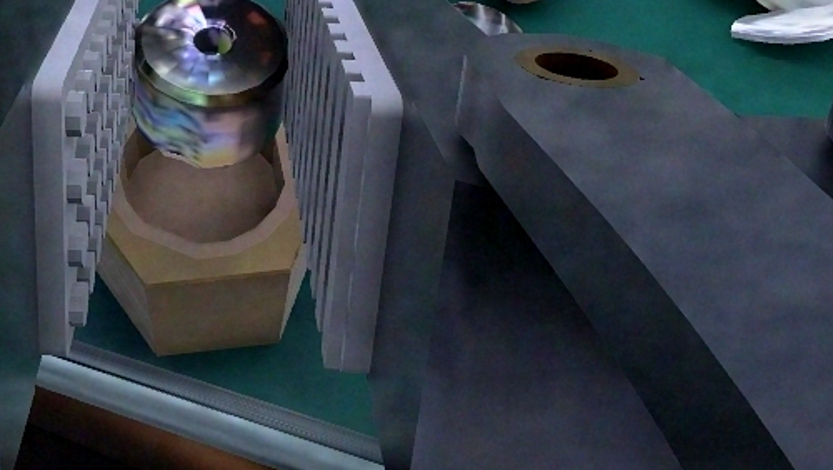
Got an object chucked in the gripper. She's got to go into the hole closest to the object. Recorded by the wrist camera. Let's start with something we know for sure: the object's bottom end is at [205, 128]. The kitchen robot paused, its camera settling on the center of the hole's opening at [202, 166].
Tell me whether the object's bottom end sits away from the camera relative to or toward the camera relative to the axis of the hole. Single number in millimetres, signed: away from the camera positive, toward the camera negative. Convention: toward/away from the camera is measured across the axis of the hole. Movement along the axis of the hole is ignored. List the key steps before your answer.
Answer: Bottom at [205, 128], hole at [202, 166]
Gap along the axis ≈ 19.6 mm
Pushed straight in, it lands at [206, 197]
Its miss has a component of 31.1 px toward the camera
Scale that way ≈ 5.94 px/mm
Offset = 31.1 / 5.94 = 5.2 mm
Answer: -5.2
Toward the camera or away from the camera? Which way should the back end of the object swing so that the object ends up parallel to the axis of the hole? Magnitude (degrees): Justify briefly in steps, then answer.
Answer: Bottom at [205, 128]
10 mm back along its center line: [209, 78]
If it were straight, that would be at [204, 85]
The difference has a component of 7.5 px away from the camera
At about 6.77 px/mm, that's 7.5 / 6.77 = 1.1 mm
Its back end leans asin(1.1 / 10) = 6° that way, so its bottom points toward the camera
Answer: toward, 6 degrees
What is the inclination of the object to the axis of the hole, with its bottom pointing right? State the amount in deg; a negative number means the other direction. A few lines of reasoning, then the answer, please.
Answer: Bottom at [205, 128]
10 mm back along its center line: [209, 78]
If it were straight, that would be at [204, 85]
The difference has a component of 5.5 px right
At about 8.23 px/mm, that's 5.5 / 8.23 = 0.7 mm
Its back end leans asin(0.7 / 10) = 4° that way, so its bottom points left
Answer: -4
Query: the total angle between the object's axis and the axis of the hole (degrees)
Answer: 7 degrees
